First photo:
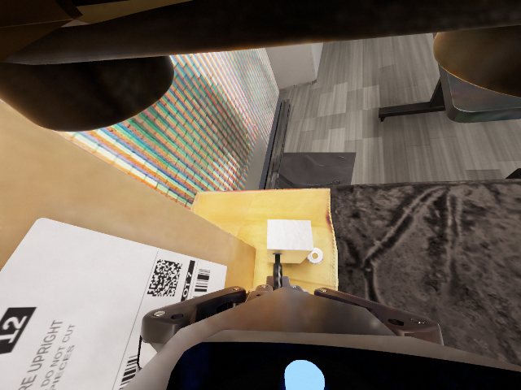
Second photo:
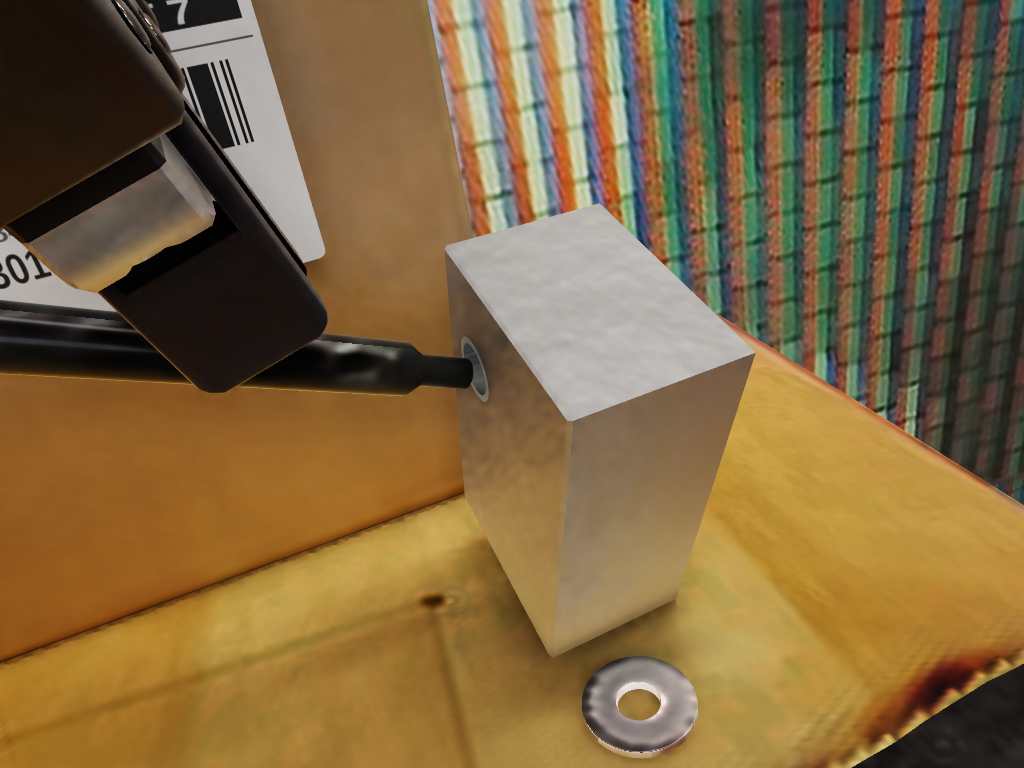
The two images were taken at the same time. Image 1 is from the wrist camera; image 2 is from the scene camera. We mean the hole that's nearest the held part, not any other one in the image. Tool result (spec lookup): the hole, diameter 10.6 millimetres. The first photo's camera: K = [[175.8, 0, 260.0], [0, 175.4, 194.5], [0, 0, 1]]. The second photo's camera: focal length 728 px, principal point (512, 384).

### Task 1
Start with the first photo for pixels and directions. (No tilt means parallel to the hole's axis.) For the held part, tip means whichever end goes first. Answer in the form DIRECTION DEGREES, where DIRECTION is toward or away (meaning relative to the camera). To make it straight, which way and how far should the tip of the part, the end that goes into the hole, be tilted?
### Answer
toward 27
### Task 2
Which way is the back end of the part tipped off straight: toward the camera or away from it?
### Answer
The back end is tipped toward the camera.
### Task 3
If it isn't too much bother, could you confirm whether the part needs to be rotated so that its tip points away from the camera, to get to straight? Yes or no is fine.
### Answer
No
